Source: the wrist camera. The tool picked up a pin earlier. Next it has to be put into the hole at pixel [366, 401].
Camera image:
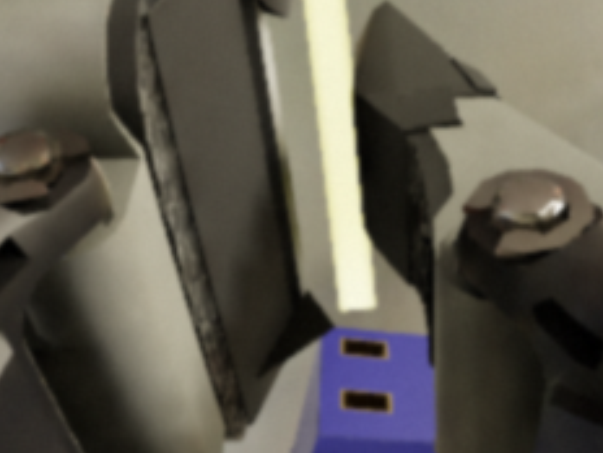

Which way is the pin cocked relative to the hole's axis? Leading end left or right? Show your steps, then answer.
Leading end at (357, 305)
30 mm back along its center line: (338, 125)
If it were straight, that would be at (396, 134)
The difference has a component of 59.4 px left
At about 7.3 px/mm, that's 59.4 / 7.3 = 8.1 mm
Its tail end leans asin(8.1 / 30) = 16° that way, so its leading end points right
So: Right

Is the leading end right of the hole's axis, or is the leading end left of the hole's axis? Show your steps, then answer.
Leading end at (357, 305), hole at (366, 401)
Gap along the axis ≈ 21.5 mm
Pushed straight in, it lands at (333, 399)
Its miss has a component of 32.1 px left
Scale that way ≈ 5.96 px/mm
Offset = 32.1 / 5.96 = 5.4 mm
So: Left

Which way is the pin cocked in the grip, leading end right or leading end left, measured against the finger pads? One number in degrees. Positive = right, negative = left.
0

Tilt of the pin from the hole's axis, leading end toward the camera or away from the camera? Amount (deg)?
Toward, 3 degrees
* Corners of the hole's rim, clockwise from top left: (343, 390), (387, 394), (389, 411), (343, 407)
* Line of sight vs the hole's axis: 45 degrees
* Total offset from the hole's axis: 5.6 mm
